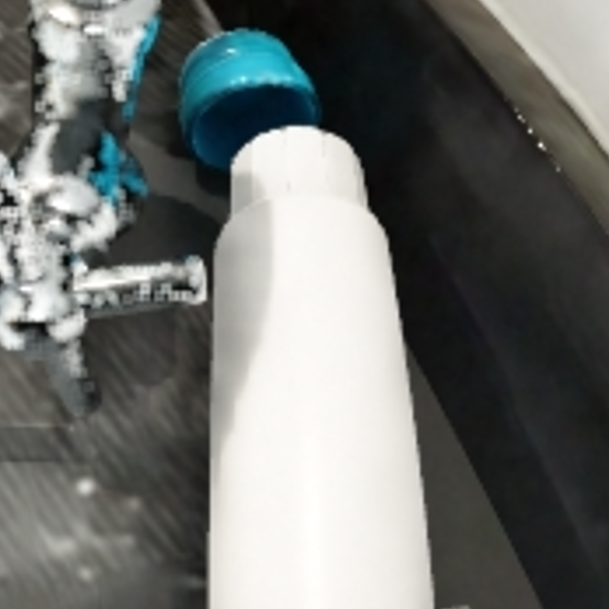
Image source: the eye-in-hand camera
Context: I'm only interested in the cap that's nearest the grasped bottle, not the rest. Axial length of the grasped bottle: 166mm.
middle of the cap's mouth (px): (254, 130)
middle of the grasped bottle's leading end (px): (295, 174)
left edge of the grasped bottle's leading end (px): (232, 186)
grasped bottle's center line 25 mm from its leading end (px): (301, 251)
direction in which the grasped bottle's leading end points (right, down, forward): [-0.02, -0.84, 0.55]
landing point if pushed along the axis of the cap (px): (274, 116)

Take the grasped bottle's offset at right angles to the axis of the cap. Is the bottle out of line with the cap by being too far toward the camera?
Yes

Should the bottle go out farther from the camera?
Yes

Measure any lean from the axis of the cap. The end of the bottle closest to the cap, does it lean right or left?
It leans right.

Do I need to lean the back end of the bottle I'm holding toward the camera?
No.

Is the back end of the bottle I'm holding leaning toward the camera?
Yes.
